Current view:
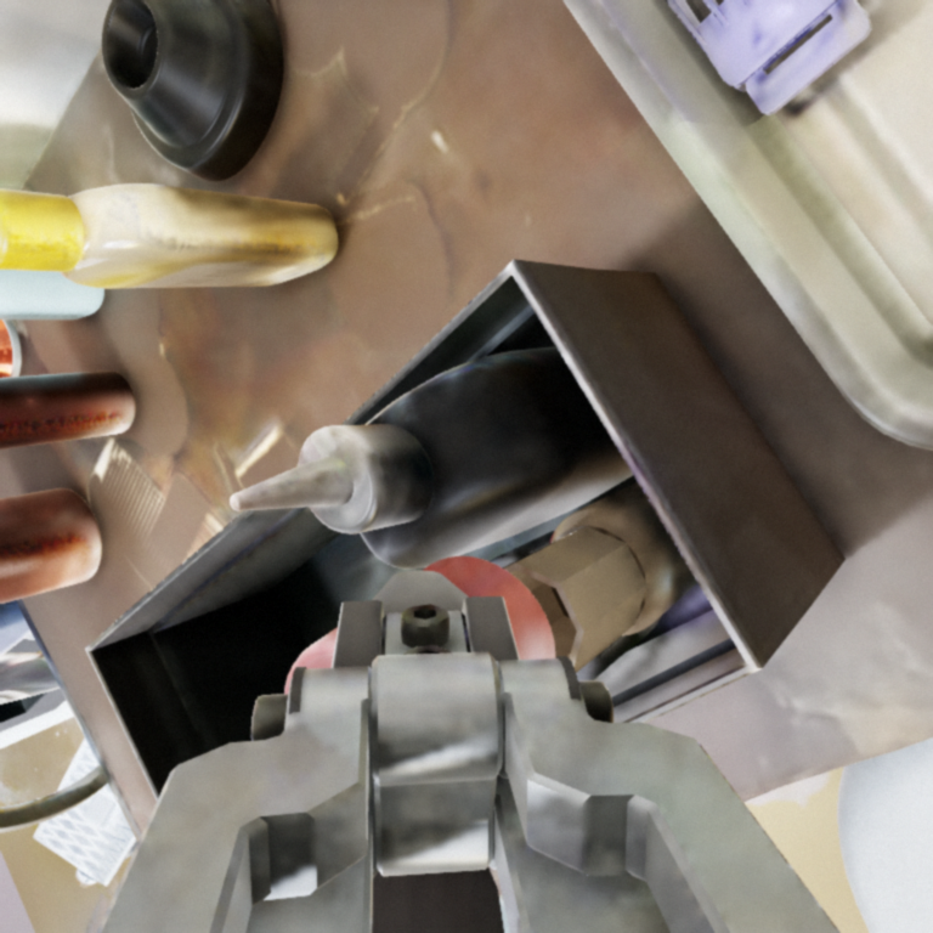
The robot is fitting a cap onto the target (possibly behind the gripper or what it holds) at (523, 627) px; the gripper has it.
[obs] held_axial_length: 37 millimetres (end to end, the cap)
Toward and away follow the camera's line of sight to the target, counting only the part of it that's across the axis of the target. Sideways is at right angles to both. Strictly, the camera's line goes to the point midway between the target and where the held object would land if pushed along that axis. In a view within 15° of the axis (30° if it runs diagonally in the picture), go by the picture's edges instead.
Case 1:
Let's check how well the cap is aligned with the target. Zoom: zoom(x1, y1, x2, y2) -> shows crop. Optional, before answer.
zoom(340, 440, 700, 800)
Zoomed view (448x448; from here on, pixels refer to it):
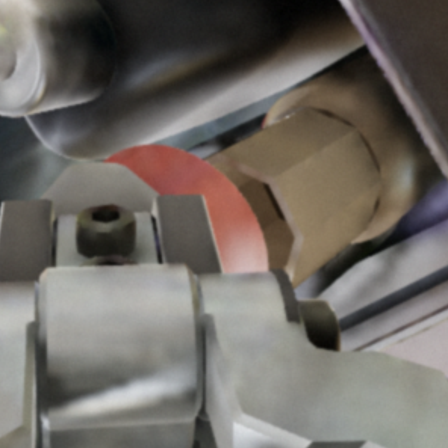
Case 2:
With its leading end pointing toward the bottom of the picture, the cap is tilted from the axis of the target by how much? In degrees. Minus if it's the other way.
-5
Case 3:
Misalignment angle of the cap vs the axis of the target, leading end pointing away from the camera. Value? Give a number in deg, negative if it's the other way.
0
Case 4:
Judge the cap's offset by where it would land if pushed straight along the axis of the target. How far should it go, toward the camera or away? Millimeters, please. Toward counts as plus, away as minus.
-2.3 mm
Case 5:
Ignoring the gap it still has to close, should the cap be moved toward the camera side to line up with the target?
No
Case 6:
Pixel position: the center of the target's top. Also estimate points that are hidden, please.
(227,233)
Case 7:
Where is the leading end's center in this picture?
(172,243)
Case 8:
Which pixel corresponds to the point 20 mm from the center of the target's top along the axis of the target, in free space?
(160,276)
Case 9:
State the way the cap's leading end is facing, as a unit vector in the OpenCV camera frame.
[0.50, -0.23, 0.84]
